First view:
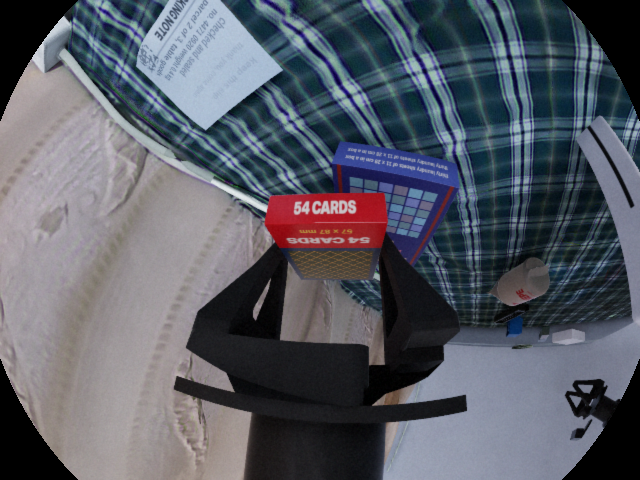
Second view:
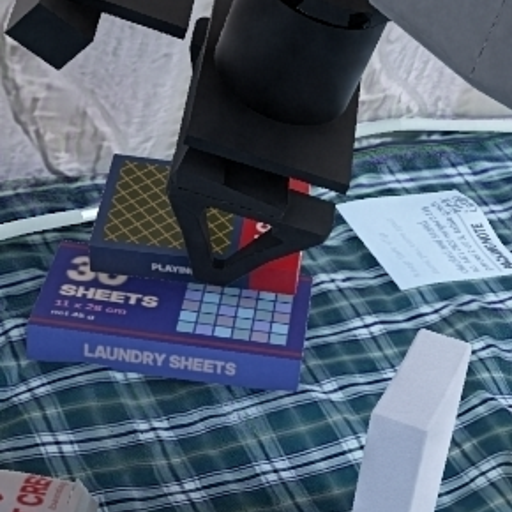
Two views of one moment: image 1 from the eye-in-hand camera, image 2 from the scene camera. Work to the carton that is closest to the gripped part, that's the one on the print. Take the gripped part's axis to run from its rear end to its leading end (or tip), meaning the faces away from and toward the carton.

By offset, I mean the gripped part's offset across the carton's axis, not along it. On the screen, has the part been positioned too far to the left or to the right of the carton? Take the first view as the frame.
It has been positioned too far to the left.
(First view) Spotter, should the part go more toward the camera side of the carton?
No
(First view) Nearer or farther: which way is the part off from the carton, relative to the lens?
Nearer
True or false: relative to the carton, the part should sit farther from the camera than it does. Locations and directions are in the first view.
True
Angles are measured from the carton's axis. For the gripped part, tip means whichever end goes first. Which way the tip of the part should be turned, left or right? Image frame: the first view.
It should be turned to the right.
